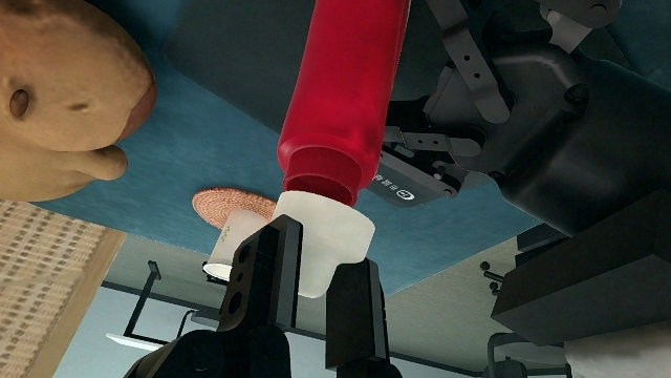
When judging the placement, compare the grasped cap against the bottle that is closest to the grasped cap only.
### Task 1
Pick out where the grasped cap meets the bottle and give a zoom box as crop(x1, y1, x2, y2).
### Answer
crop(230, 180, 420, 370)
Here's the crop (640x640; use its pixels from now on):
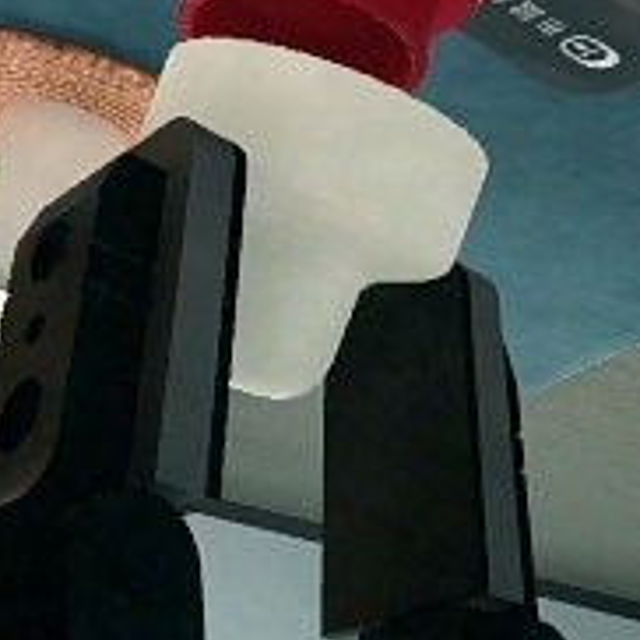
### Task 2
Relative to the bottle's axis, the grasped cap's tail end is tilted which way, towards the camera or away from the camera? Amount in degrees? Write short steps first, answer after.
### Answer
If it were straight, the grasped cap would be seen about 64° from end-on
It's seen about 75° from end-on
Its tail end leans 75 - 64 = 11° away from the camera, so its leading end points towards the camera
=> 11 degrees away
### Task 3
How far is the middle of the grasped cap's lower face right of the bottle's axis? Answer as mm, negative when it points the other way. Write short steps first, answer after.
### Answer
Leading end at [328, 112], bottle at [301, 50]
Gap along the axis ≈ 6.2 mm
Pushed straight on, it lands at [338, 66]
Its miss has a component of 39.4 px right
Scale that way ≈ 8.52 px/mm
Offset = 39.4 / 8.52 = 4.6 mm
=> 4.6
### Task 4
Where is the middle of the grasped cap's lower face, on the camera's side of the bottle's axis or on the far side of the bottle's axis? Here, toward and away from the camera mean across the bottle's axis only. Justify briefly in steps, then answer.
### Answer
Leading end at [328, 112], bottle at [301, 50]
Gap along the axis ≈ 6.2 mm
Pushed straight on, it lands at [338, 66]
Its miss has a component of 7.2 px away from the camera
Scale that way ≈ 4.1 px/mm
Offset = 7.2 / 4.1 = 1.8 mm
=> Far side
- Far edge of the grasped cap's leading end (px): [321, 151]
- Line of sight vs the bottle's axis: 61 degrees
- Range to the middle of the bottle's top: 15.0 cm
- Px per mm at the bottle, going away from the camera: 4.1
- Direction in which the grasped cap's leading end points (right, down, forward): [0.33, -0.89, 0.32]
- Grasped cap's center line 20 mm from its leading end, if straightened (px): [293, 276]
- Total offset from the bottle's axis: 5.0 mm
